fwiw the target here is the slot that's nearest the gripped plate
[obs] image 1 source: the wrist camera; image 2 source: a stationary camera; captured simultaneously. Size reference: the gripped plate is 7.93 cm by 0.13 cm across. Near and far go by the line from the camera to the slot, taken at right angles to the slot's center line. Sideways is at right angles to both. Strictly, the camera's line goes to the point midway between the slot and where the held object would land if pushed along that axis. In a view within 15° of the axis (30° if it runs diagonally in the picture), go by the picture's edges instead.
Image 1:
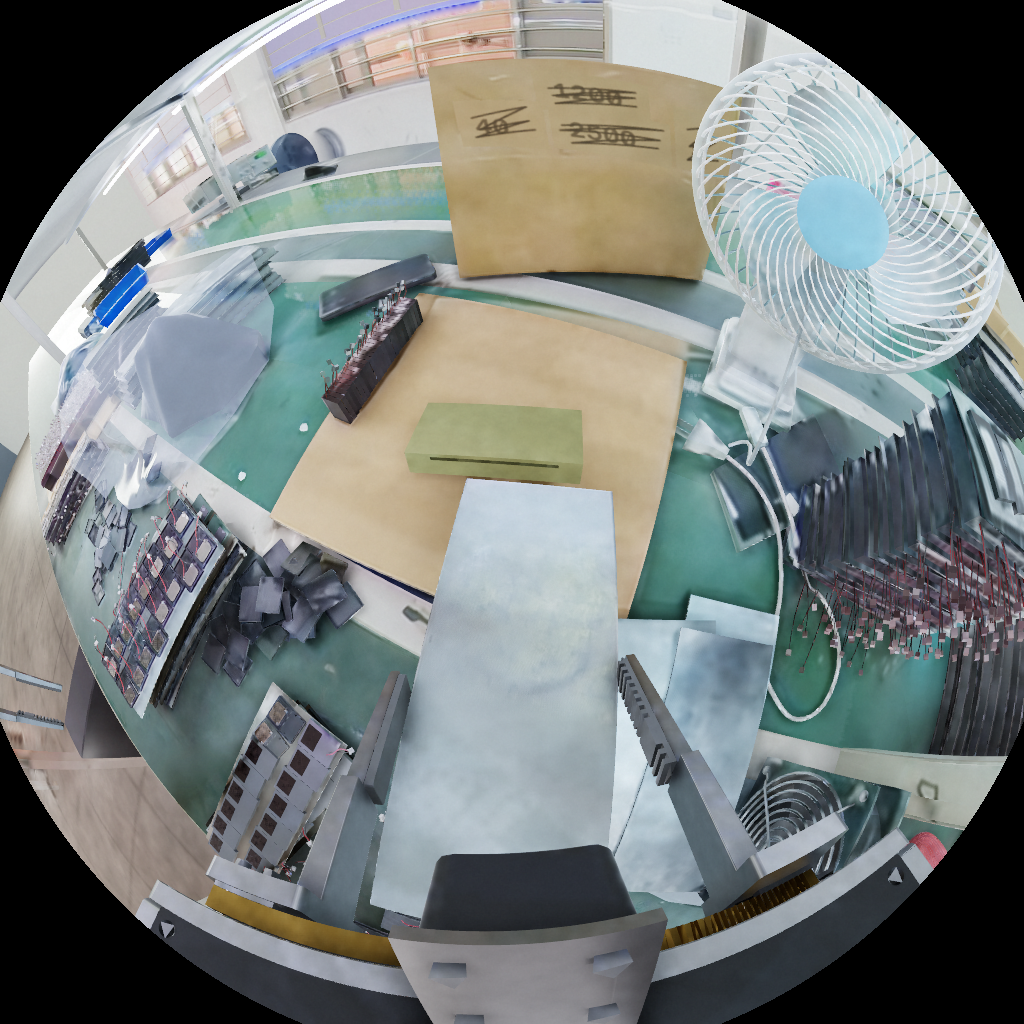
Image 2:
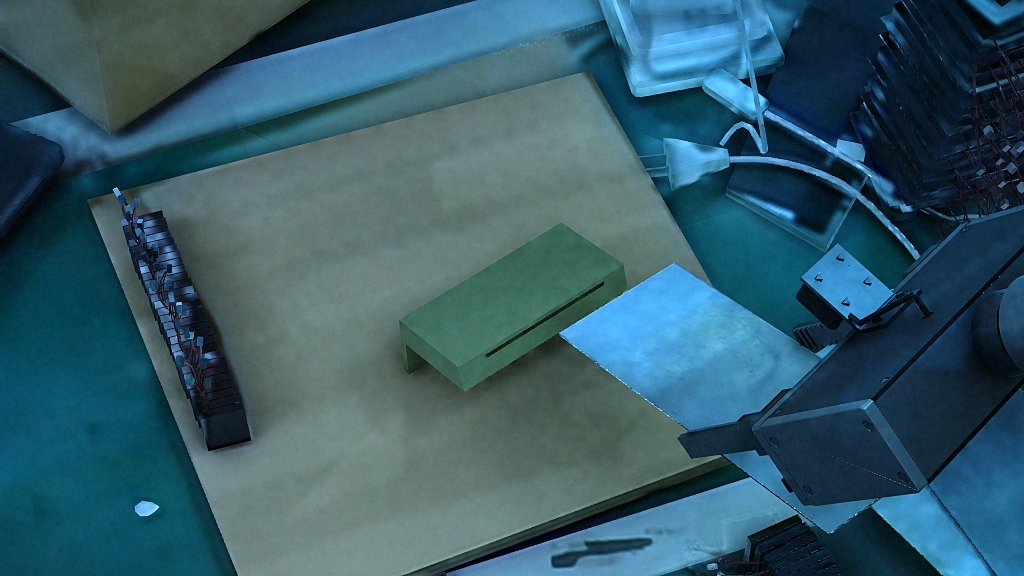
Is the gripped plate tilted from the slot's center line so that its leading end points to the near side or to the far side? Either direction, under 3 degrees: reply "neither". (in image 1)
neither
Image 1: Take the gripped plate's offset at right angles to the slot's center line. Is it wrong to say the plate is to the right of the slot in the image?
No
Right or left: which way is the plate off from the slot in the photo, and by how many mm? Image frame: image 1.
Right, 28.4 mm
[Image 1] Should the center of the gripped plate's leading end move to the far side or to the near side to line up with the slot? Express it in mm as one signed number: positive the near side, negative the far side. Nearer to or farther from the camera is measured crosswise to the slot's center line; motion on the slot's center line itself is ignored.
-14.7
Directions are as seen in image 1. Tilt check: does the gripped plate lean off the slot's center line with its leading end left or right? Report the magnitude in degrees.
0.4 degrees right
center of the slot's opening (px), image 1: (492, 462)
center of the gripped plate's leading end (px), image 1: (539, 485)
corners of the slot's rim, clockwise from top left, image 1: (429, 457), (558, 465), (558, 468), (430, 459)
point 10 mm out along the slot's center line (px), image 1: (490, 473)
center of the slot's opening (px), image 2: (545, 319)
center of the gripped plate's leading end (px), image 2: (617, 298)
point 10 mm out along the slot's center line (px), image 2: (556, 327)
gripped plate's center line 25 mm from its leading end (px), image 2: (647, 318)
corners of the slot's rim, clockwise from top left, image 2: (485, 354), (603, 281), (604, 284), (486, 358)
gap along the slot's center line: 27.3 mm
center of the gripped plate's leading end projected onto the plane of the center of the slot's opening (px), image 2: (586, 276)
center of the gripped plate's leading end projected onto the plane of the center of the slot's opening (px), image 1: (542, 451)
